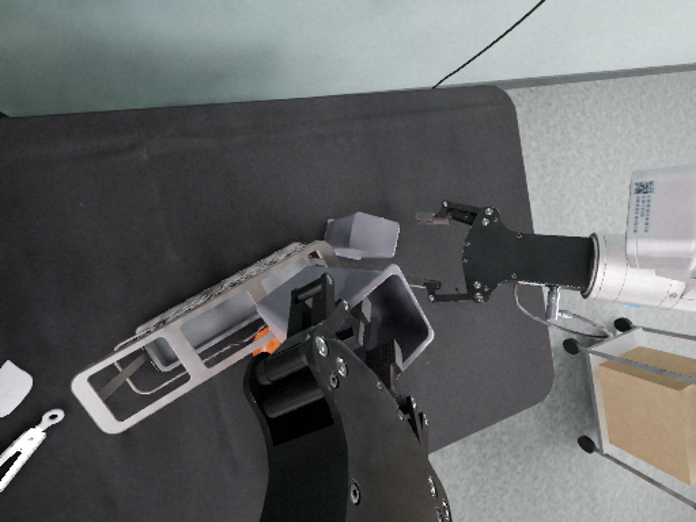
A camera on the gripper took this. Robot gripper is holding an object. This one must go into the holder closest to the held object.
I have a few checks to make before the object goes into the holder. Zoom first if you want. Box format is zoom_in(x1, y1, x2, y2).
zoom_in(200, 200, 450, 450)
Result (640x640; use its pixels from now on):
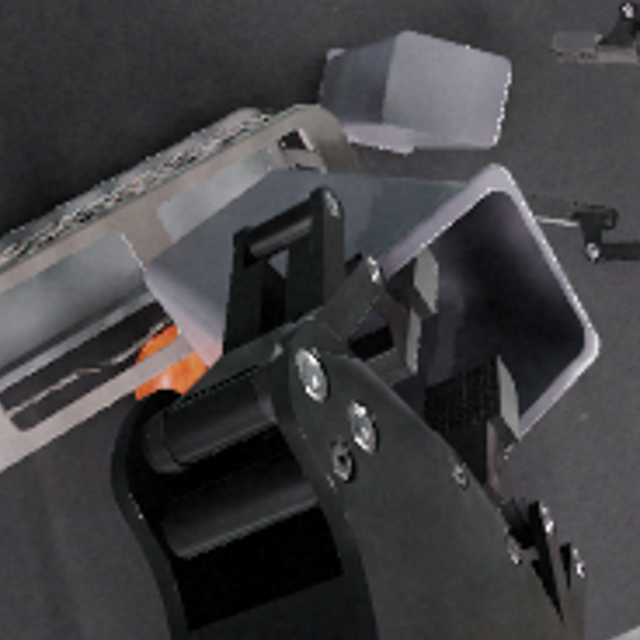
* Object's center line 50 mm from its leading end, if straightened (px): (275, 295)
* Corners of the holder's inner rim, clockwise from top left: (152, 208), (302, 124), (359, 229), (216, 316)
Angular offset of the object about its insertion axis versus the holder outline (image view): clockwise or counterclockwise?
counterclockwise
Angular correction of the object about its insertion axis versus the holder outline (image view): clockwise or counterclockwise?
clockwise
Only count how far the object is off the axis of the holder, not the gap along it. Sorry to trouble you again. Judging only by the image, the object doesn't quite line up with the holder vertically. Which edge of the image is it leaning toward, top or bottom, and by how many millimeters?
Bottom, 11.9 mm
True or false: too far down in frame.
True
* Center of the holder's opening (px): (260, 219)
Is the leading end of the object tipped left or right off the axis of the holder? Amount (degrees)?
Left, 11°
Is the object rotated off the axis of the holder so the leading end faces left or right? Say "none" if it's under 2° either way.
Left
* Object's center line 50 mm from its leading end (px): (309, 293)
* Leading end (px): (249, 266)
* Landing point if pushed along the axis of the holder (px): (236, 252)
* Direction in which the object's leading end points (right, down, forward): [-0.47, -0.03, 0.88]
